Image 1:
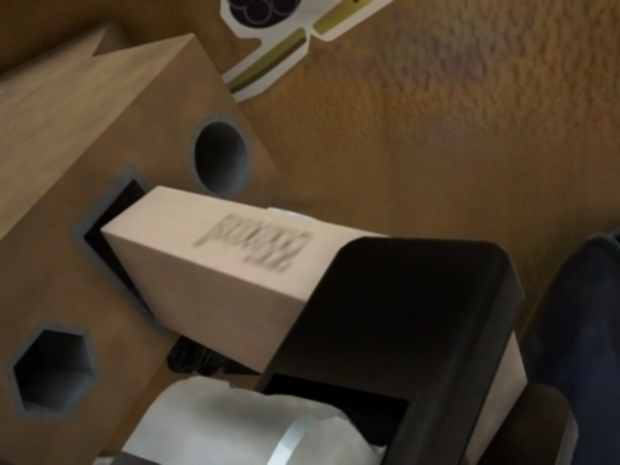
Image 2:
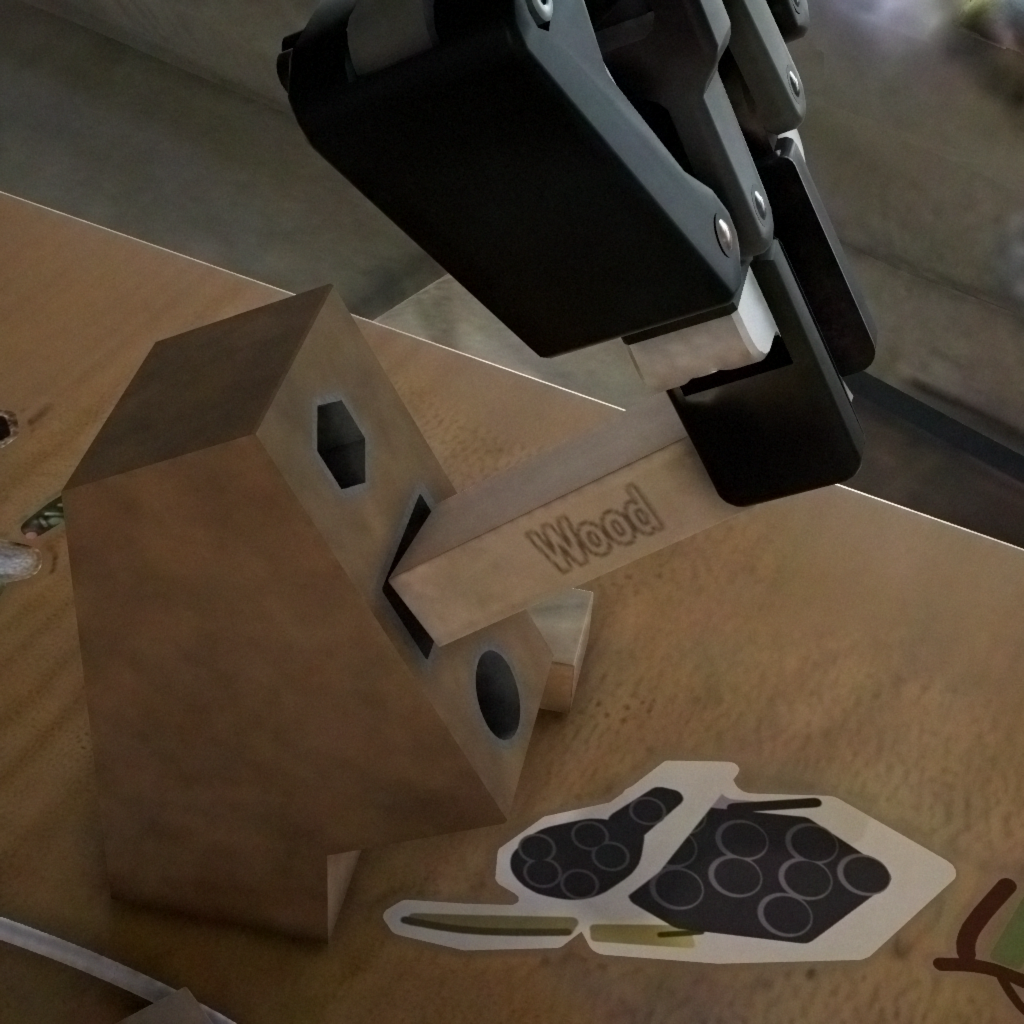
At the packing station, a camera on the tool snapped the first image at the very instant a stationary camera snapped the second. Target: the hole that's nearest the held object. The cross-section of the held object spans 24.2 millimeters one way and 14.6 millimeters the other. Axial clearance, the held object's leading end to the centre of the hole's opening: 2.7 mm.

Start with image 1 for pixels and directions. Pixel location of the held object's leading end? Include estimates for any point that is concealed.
(158, 255)
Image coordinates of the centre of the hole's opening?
(147, 253)
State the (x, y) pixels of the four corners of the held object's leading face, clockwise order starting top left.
(98, 228), (158, 184), (210, 278), (158, 324)
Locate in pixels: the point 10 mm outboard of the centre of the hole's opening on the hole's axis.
(181, 254)
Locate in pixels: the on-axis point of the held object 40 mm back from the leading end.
(293, 303)
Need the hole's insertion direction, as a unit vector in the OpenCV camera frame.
[-0.78, -0.01, 0.62]
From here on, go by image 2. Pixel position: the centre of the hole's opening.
(423, 575)
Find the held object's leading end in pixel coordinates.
(436, 574)
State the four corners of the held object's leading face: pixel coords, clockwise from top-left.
(435, 503), (483, 568), (438, 648), (386, 580)
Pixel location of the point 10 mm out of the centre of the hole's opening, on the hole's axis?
(474, 562)
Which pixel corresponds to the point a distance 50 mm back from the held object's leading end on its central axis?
(678, 460)
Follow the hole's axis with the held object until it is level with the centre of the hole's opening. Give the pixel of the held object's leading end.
(422, 578)
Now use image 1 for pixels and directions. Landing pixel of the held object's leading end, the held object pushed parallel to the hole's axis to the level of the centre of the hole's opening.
(149, 255)
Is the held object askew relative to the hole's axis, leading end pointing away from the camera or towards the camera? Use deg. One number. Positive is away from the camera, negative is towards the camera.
7
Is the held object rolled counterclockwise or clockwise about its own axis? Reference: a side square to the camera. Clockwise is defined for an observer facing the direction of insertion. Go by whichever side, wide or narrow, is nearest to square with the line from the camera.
Clockwise
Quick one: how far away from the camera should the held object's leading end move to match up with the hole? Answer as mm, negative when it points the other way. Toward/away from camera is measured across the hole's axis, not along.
-1
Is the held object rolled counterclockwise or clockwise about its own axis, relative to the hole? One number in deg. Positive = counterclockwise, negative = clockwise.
-8
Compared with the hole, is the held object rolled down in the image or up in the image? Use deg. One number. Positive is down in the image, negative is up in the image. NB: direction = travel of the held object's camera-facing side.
-8
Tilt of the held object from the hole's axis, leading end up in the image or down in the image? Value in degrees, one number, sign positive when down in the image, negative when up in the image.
-9
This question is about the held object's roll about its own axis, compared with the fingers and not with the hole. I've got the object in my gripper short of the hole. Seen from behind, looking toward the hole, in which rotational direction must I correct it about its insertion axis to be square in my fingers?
Counter-clockwise
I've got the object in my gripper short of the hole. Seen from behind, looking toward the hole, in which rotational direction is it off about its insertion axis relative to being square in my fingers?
Clockwise
